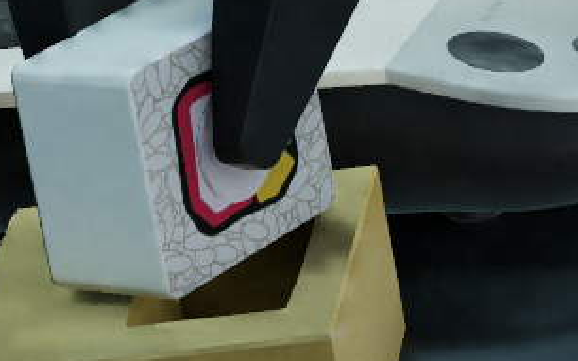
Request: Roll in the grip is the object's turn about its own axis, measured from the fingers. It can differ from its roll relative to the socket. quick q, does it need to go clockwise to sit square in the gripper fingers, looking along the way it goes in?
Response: no
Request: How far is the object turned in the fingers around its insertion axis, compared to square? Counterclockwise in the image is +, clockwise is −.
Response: -12°
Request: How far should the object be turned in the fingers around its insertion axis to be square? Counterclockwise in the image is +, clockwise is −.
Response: 12°
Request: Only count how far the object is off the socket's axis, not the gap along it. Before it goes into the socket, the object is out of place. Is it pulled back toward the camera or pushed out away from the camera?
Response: Pushed out
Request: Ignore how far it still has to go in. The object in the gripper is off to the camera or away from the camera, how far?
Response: Away from the camera, 4.6 mm.
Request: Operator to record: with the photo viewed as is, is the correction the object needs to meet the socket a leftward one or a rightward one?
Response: Rightward
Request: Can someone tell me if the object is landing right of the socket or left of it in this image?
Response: It's landing left of it.
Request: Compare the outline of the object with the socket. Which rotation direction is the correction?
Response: Counterclockwise
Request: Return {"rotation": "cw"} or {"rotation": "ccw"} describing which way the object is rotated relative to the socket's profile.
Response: {"rotation": "cw"}
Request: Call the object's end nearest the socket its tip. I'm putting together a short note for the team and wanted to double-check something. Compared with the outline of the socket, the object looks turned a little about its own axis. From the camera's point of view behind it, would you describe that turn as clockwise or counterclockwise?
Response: Clockwise
